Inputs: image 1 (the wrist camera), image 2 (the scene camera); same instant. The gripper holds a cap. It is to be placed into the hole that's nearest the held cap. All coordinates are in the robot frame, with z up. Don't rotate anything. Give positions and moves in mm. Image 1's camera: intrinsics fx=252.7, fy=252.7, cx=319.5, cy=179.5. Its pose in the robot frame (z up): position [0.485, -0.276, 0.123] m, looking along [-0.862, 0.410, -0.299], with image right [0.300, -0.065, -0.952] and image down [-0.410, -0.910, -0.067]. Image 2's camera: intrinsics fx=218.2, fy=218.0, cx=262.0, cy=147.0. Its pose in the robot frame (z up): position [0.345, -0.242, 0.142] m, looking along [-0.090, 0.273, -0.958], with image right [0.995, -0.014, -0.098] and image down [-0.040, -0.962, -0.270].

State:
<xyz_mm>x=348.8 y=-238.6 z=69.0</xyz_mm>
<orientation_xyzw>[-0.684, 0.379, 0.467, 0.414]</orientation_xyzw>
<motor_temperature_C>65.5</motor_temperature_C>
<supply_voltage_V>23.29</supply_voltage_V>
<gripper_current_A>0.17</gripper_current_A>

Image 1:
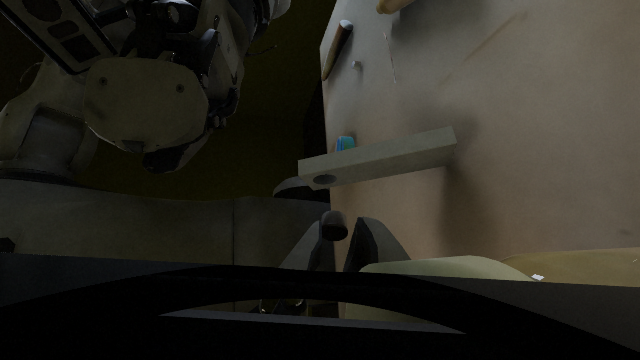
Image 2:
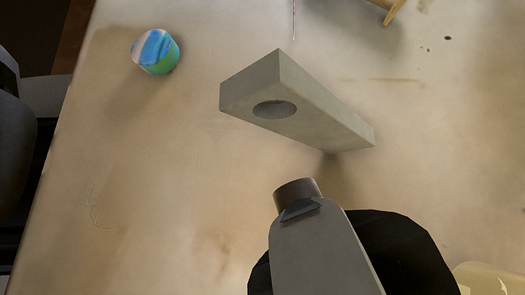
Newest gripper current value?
0.17 A

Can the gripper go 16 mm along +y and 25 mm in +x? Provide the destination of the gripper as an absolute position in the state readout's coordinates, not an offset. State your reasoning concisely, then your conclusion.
Now at x=348.8 y=-238.6 z=69.0
Move by x=25.0 y=16.0 z=0.0
x: 348.8 + 25.0 = 373.8
y: -238.6 + 16.0 = -222.6
z: 69.0 + 0.0 = 69.0
So: x=373.8 y=-222.6 z=69.0
